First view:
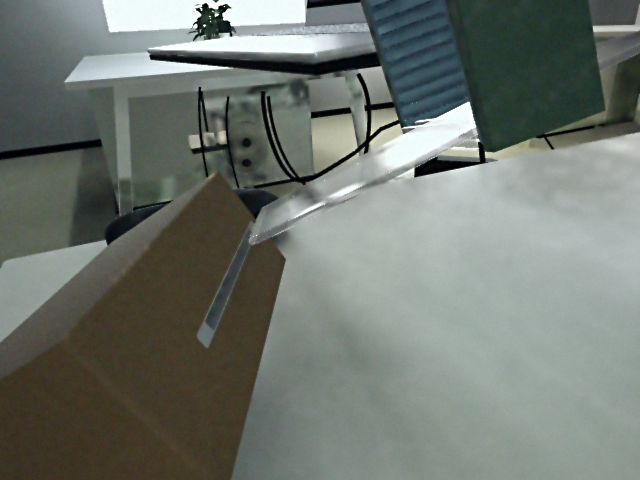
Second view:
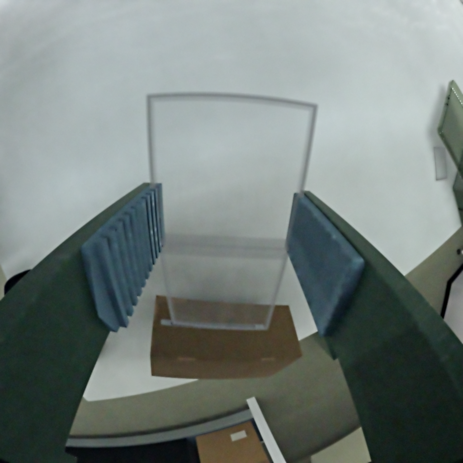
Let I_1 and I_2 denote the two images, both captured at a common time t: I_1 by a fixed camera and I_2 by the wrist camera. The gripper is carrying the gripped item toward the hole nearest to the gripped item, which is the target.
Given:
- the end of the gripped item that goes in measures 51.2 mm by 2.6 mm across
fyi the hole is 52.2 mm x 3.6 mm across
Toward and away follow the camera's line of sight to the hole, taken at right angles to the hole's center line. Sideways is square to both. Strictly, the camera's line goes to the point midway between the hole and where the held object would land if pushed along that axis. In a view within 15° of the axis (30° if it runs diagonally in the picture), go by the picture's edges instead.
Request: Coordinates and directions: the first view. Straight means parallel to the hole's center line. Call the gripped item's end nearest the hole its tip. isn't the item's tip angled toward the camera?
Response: yes
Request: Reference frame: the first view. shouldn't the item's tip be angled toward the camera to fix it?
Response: no
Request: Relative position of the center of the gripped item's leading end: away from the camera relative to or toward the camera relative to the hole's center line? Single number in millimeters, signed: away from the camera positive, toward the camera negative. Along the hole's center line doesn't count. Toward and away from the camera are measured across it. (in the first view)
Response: -1.3
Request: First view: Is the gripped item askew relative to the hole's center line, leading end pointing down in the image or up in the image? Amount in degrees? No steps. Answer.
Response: up, 5°
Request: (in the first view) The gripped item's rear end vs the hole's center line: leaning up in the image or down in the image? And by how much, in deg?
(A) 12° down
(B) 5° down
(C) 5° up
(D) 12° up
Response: B
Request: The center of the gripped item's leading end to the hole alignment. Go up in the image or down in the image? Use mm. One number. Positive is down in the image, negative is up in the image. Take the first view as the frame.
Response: 7.6
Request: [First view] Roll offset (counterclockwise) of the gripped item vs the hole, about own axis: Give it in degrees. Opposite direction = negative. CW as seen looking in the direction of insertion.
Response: -8
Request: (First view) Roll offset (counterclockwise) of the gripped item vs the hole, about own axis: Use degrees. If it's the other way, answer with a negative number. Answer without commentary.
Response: -8
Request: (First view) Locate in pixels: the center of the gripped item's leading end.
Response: (256, 223)
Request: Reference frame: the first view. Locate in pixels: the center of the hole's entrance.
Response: (234, 269)
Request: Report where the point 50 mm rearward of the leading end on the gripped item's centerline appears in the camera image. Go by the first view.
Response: (426, 138)
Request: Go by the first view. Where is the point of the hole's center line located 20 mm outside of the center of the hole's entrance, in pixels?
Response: (293, 234)
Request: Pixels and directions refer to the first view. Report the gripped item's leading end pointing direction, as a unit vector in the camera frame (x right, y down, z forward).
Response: [-0.90, 0.45, 0.02]
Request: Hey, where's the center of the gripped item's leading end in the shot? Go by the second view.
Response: (220, 327)
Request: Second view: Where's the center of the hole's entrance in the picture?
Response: (214, 326)
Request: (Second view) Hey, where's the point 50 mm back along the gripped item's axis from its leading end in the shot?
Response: (223, 254)
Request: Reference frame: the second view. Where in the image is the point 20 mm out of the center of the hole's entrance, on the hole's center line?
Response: (223, 309)
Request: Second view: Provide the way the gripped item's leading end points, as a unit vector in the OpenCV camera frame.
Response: [-0.06, 0.85, 0.53]
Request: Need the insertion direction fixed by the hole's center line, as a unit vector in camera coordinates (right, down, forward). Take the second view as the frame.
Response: [-0.28, 0.74, 0.61]
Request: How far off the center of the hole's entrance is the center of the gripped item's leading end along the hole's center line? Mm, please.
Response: 13.3 mm
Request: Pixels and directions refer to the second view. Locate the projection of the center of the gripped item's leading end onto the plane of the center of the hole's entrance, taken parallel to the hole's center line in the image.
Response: (214, 337)
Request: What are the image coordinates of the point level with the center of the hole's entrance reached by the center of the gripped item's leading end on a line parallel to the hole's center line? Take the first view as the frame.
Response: (217, 247)
